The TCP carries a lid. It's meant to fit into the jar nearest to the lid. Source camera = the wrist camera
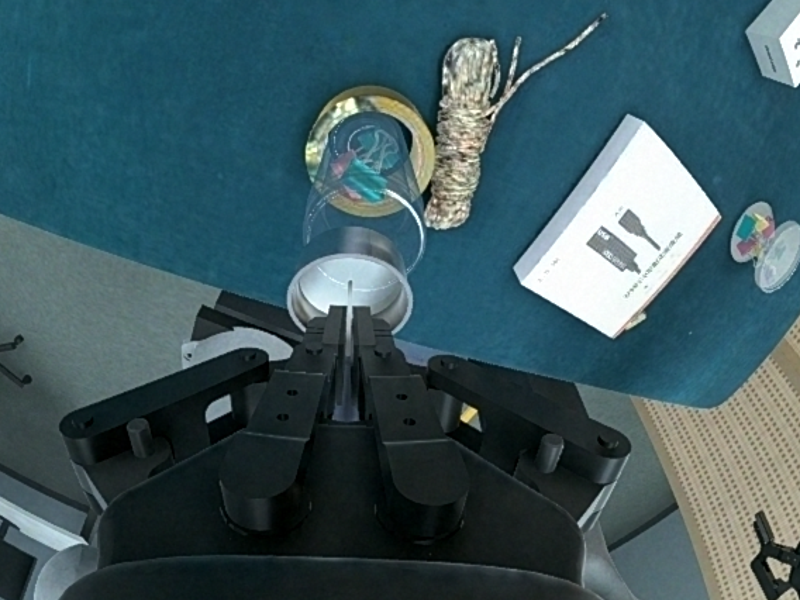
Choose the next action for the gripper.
Swing the lid's tail end 5° toward the camera, pivoting on its leading end. Move the lid 5.6 mm right. Then slide it straight in.
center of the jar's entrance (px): [364, 242]
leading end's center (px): [350, 271]
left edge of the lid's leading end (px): [297, 269]
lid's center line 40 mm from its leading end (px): [348, 339]
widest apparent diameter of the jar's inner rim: 109 px
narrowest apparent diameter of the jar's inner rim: 96 px
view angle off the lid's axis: 39°
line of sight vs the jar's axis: 29°
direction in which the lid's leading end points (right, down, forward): [0.02, -0.62, 0.78]
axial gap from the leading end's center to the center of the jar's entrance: 25.9 mm
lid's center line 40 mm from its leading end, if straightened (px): [346, 332]
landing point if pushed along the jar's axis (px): [352, 242]
